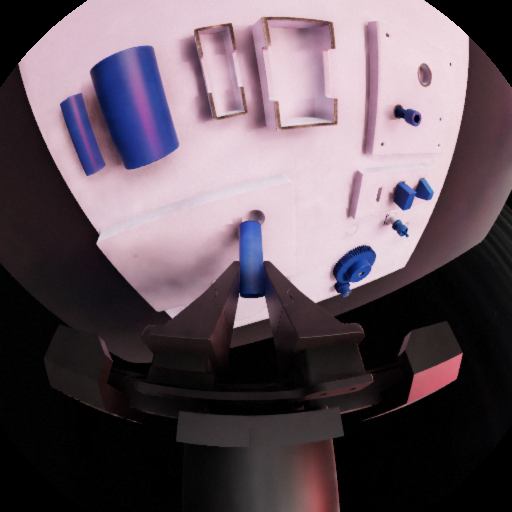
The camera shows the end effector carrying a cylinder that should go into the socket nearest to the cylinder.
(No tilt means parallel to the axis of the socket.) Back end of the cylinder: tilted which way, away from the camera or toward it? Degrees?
Away from the camera, 18.2°
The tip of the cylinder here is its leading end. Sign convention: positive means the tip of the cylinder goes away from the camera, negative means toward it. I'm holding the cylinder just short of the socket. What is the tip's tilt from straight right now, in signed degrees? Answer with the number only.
-18.2
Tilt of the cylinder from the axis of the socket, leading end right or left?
right
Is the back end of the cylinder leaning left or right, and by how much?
Left, 16.8°
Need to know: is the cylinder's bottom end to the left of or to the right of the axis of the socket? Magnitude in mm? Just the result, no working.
left, 4.0 mm
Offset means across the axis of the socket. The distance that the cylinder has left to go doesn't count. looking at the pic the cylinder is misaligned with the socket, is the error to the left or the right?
to the left
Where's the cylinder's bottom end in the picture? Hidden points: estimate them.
[250, 225]
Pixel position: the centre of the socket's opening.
[253, 219]
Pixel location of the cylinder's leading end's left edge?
[239, 227]
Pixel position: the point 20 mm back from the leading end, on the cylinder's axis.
[250, 252]
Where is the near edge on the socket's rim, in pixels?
[250, 210]
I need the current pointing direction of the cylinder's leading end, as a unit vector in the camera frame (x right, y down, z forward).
[-0.04, -0.93, 0.37]
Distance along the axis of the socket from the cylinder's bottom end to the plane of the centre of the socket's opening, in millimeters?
5.8 mm
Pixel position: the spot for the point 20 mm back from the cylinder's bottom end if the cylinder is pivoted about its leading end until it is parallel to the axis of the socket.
[257, 244]
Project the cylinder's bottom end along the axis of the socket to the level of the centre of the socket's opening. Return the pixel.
[248, 220]
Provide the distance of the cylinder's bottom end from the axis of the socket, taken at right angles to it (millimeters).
4.1 mm
